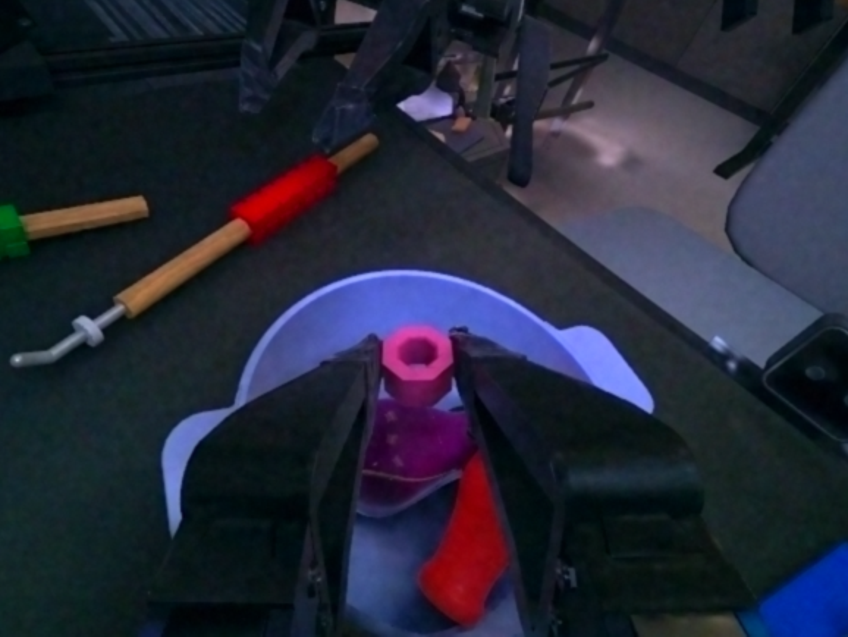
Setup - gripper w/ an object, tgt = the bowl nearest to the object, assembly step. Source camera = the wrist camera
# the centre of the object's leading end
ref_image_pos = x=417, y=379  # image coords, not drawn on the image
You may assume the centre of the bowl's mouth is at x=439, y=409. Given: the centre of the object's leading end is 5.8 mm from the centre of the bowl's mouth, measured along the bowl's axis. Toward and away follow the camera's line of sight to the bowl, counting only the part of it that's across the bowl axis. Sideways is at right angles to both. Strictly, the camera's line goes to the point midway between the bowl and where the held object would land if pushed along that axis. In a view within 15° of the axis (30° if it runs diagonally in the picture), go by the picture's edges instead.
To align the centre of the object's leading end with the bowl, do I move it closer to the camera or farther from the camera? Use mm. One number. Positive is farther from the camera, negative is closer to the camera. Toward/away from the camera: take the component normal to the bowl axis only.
-2.0

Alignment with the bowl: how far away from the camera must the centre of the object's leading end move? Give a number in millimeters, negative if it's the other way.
-2.0

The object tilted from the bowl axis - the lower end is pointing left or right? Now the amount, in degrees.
Right, 14.9°

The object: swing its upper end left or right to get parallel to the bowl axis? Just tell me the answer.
Right

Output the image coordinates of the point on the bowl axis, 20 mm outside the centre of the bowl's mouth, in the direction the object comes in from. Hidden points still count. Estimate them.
x=459, y=373

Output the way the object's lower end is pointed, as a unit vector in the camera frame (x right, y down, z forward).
[0.06, 0.75, 0.66]

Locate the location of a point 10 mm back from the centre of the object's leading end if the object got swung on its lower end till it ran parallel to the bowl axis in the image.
x=426, y=360

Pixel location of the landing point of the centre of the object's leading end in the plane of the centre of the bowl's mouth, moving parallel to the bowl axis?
x=413, y=389
